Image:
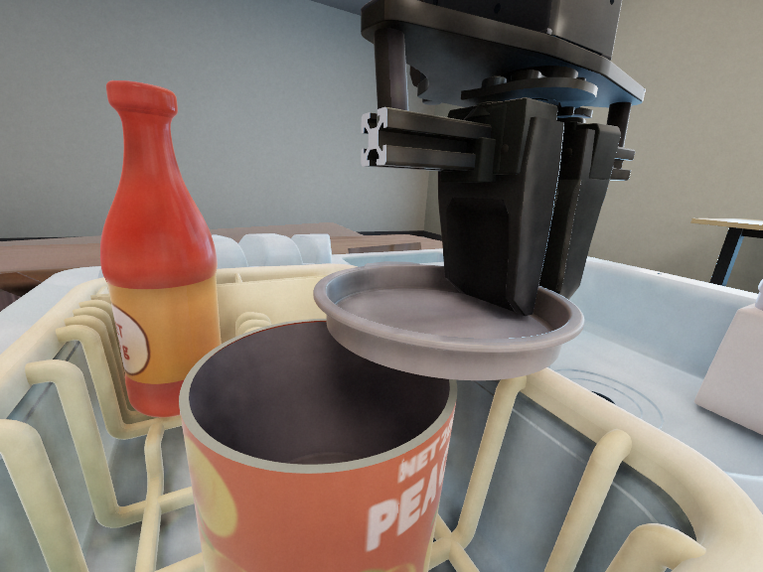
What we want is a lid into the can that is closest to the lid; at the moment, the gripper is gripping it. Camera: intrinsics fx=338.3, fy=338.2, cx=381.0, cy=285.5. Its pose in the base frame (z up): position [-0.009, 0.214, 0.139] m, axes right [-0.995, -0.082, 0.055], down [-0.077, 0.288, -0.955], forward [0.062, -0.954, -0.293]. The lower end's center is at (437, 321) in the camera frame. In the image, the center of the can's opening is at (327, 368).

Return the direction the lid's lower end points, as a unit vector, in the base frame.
[0.00, 0.03, -1.00]
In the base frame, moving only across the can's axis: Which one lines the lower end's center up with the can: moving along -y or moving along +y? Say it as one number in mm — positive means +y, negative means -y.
12.0
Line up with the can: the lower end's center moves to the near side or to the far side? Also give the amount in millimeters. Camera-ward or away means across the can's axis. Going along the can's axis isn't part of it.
near side, 10.7 mm
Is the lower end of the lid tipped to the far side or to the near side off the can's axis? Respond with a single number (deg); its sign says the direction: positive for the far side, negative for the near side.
-2
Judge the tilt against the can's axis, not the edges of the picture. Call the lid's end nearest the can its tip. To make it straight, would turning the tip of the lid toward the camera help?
No
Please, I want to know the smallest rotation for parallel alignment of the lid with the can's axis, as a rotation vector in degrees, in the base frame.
[-2, 0, 0]
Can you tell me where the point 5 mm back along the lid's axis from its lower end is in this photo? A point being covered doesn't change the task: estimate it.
(439, 303)
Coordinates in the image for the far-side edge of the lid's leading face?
(427, 290)
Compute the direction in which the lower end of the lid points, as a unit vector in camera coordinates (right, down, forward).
[-0.06, 0.96, 0.27]
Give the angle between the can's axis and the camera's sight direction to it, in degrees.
59°
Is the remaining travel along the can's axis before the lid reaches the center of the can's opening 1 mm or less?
no
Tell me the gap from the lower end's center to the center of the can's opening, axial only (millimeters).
10.0 mm
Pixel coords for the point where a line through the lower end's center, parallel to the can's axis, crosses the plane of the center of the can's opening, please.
(434, 355)
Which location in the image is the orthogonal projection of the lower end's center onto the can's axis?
(327, 331)
